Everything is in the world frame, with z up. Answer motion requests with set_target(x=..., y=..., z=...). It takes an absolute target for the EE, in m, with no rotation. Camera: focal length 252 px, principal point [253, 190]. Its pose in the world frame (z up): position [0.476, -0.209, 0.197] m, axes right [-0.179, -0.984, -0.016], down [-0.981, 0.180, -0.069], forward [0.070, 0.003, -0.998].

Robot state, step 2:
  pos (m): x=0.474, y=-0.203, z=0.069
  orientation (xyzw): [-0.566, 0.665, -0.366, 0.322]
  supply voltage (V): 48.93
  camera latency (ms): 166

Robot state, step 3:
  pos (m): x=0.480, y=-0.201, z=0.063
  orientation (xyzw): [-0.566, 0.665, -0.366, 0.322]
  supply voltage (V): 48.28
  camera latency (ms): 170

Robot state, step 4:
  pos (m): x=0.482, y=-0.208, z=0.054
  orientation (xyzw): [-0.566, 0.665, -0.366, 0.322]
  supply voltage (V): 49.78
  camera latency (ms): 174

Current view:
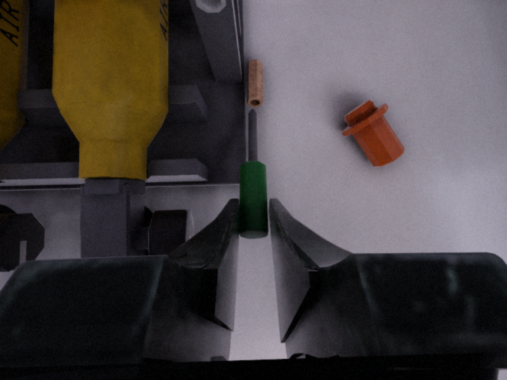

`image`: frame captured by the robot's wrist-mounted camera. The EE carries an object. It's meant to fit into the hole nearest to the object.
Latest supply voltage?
49.78 V

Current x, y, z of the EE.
x=0.482, y=-0.208, z=0.054

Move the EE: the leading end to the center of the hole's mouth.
set_target(x=0.487, y=-0.211, z=0.055)

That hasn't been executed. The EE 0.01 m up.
set_target(x=0.482, y=-0.208, z=0.064)
